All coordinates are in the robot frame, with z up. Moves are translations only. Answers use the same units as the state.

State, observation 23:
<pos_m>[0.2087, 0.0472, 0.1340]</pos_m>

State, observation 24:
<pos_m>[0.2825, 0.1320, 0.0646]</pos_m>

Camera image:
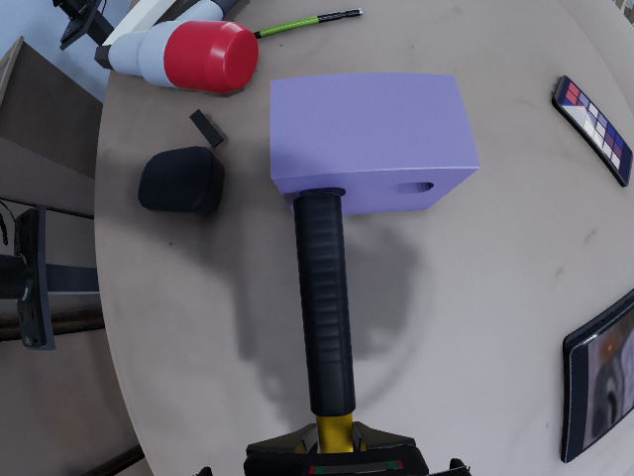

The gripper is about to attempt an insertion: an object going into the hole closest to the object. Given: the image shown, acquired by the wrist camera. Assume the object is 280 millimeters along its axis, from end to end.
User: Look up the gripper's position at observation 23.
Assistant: [0.2087, 0.0472, 0.1340]

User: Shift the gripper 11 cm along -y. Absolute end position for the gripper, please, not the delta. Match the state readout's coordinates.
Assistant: [0.2825, 0.0220, 0.0646]
